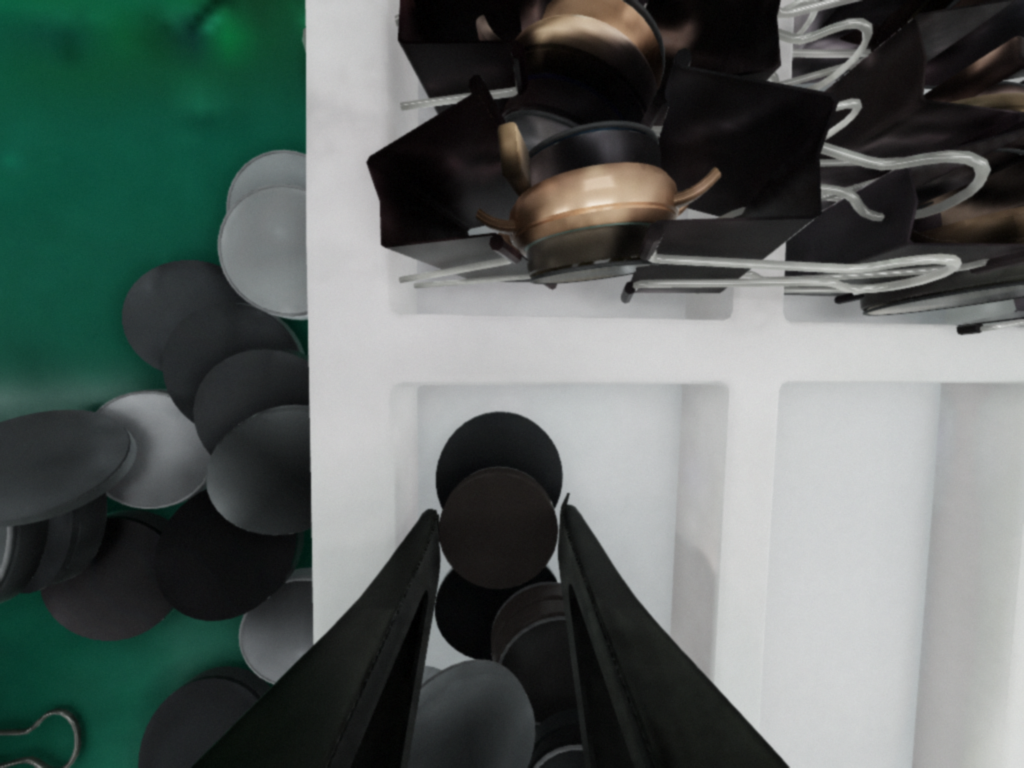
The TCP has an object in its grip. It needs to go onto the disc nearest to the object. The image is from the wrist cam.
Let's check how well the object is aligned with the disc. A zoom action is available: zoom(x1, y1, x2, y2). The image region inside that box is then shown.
zoom(290, 320, 680, 710)
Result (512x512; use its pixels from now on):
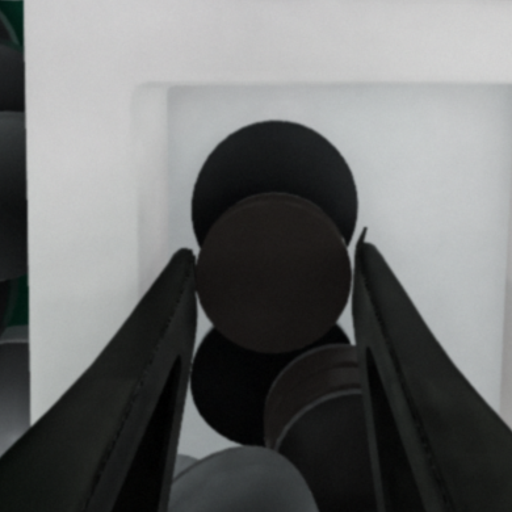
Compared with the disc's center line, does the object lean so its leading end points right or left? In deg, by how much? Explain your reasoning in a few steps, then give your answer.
Leading end at (274, 263)
10 mm back along its center line: (273, 285)
If it were straight, that would be at (277, 285)
The difference has a component of 4.1 px left
At about 4.77 px/mm, that's 4.1 / 4.77 = 0.9 mm
Its rear end leans asin(0.9 / 10) = 5° that way, so its leading end points right
Answer: right, 5 degrees
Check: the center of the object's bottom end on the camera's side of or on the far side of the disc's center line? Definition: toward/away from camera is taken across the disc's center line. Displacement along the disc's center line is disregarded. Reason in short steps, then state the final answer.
Leading end at (274, 263), disc at (277, 208)
Gap along the axis ≈ 2.3 mm
Pushed straight on, it lands at (273, 259)
Its miss has a component of 49.4 px away from the camera
Scale that way ≈ 4.1 px/mm
Offset = 49.4 / 4.1 = 12.0 mm
Answer: far side
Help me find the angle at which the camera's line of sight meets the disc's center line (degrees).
19 degrees
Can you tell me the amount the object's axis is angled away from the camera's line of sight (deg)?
25 degrees
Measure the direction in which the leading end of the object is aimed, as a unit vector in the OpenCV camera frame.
[-0.01, -0.05, 1.00]
